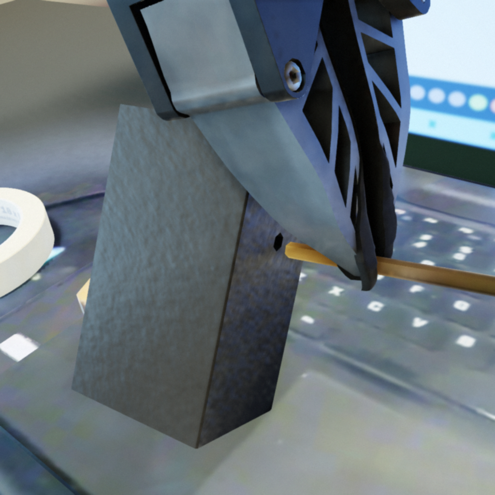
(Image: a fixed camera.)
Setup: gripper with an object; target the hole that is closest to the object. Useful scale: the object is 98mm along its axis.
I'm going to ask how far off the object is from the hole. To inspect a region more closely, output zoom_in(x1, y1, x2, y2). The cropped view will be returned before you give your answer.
zoom_in(230, 180, 330, 280)
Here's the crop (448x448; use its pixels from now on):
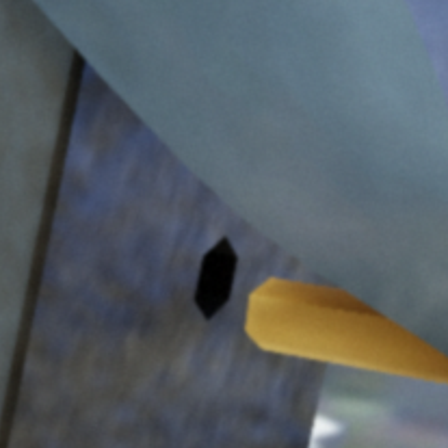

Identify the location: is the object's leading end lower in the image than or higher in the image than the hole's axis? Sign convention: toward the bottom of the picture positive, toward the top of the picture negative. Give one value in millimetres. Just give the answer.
1.4

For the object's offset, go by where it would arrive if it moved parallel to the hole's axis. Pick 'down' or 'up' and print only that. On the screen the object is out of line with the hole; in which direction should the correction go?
up

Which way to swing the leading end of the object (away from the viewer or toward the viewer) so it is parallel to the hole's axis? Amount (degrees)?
toward, 11 deg

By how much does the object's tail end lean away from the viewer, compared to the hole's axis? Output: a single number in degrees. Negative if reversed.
-11

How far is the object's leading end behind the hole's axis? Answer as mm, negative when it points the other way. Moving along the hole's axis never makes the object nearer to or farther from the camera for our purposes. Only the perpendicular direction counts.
1.5

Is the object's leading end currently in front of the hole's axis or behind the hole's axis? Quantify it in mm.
behind, 1.5 mm

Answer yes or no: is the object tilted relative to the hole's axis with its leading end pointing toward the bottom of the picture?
yes

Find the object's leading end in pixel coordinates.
(266, 313)

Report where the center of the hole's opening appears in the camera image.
(216, 278)

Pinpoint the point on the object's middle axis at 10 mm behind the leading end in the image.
(391, 335)

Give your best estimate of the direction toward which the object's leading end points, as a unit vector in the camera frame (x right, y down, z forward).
[-0.76, -0.14, 0.64]

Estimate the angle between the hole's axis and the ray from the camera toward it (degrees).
64 deg

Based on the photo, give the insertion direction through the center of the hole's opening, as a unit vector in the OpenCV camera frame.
[-0.85, -0.23, 0.48]

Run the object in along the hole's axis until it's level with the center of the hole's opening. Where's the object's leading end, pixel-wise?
(220, 301)

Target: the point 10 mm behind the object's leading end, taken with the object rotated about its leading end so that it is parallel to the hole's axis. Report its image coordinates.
(402, 348)
